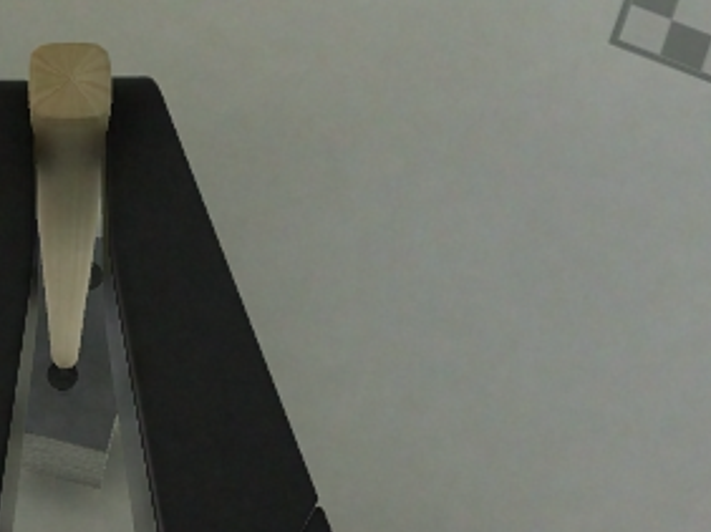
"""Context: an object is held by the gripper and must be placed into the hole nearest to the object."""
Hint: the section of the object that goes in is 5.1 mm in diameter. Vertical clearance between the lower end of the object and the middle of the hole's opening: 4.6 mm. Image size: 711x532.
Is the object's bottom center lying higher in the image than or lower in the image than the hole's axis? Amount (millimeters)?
2.8 mm higher

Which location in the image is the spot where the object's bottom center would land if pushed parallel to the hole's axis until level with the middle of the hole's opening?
(64, 360)

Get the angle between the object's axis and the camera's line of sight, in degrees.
5.5

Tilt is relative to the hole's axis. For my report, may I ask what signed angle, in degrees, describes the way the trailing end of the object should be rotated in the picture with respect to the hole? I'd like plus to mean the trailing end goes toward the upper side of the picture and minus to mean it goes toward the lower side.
+7.4°

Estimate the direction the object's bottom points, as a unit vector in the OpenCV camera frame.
[0.01, 0.24, 0.97]

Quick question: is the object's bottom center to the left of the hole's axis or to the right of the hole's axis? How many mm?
0.4 mm right

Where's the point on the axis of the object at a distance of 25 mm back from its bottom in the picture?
(65, 341)

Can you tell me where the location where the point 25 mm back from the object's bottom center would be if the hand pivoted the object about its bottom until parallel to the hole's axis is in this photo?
(66, 322)

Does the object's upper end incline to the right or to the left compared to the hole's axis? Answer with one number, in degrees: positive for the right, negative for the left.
-0.6

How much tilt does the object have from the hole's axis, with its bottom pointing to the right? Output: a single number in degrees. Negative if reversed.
0.6

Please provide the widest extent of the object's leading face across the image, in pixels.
27

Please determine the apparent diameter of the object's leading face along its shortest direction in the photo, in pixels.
26
